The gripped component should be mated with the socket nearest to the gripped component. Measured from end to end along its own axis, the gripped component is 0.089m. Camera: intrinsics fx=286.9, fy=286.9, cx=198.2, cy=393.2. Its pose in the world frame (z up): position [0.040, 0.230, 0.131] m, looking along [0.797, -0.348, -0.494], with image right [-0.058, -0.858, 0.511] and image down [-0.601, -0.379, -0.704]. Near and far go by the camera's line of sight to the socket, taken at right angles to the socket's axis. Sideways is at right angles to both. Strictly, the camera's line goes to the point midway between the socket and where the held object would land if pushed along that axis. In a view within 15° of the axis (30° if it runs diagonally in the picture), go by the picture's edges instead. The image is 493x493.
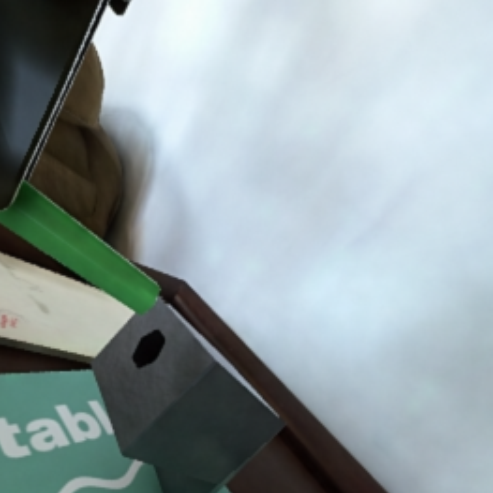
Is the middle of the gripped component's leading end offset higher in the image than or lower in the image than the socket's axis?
higher

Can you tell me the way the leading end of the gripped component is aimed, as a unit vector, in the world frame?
[0.25, -0.94, -0.22]

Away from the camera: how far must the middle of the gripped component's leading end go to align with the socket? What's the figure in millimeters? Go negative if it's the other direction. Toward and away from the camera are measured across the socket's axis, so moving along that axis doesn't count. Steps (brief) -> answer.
Leading end at [149, 299], socket at [148, 348]
Gap along the axis ≈ 11.4 mm
Pushed straight in, it lands at [178, 326]
Its miss has a component of 9.9 px nearer to the camera
Scale that way ≈ 2.14 px/mm
Offset = 9.9 / 2.14 = 4.6 mm
Answer: 4.6

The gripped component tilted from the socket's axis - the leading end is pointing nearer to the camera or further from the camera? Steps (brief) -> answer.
Leading end at [149, 299]
20 mm back along its center line: [67, 240]
If it were straight, that would be at [75, 232]
The difference has a component of 3.5 px further from the camera
At about 1.43 px/mm, that's 3.5 / 1.43 = 2.4 mm
Its rear end leans asin(2.4 / 20) = 7° that way, so its leading end points nearer to the camera
Answer: nearer

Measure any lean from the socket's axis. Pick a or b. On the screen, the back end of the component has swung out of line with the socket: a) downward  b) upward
a

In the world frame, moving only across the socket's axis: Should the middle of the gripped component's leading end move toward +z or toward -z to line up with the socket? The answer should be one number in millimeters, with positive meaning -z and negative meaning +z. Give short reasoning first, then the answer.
Move toward the bottom of the picture ≈ 9.9 mm, along [-0.37, 0.22, -0.90]
Move further from the camera ≈ 4.6 mm, along [0.87, 0.42, -0.26]
z: 9.9 × -0.9 + 4.6 × -0.26 = -10.1 mm
Answer: 10.1

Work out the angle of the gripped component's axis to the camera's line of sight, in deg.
68°

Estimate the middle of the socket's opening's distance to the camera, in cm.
8.3 cm

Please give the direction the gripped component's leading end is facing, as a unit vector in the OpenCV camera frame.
[0.68, 0.36, 0.63]

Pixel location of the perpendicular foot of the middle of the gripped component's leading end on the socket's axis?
[116, 325]
